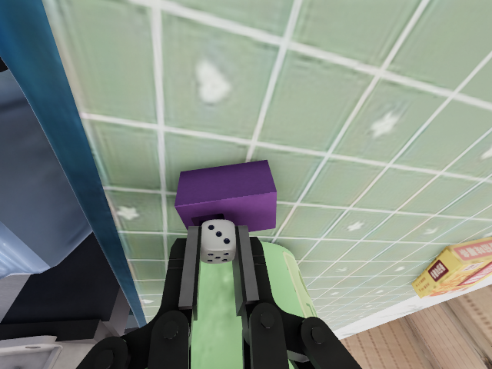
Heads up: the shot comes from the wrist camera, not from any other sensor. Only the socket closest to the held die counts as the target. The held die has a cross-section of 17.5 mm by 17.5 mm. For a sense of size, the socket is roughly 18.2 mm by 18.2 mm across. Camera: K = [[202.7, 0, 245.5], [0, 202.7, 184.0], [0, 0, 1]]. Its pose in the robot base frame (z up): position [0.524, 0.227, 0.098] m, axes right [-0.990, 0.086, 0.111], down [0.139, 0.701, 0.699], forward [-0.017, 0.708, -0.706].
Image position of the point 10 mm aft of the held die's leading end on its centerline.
x=217, y=243

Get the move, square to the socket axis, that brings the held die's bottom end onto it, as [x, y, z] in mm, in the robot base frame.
[4.9, 3.5, 0.0]

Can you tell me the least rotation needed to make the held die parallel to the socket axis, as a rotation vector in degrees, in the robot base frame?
[4, -1, 0]

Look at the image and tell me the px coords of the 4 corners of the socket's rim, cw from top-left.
x=190, y=217, x=223, y=213, x=228, y=230, x=198, y=234

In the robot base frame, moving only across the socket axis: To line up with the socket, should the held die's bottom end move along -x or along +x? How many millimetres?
5 mm +x

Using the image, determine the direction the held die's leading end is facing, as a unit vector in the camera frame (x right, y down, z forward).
[-0.10, -0.75, 0.65]

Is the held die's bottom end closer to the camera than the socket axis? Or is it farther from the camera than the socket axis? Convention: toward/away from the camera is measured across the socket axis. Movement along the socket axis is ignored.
Closer

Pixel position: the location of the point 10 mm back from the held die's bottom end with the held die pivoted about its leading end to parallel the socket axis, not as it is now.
x=217, y=243

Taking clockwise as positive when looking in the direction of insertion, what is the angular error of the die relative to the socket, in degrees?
14.2°

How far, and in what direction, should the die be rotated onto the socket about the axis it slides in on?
14.2 degrees counterclockwise

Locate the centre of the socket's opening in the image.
x=210, y=224

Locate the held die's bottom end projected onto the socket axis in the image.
x=210, y=231

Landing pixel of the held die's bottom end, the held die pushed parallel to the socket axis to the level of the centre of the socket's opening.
x=217, y=219

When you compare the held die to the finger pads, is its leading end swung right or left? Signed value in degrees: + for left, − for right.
0.2

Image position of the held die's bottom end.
x=217, y=227
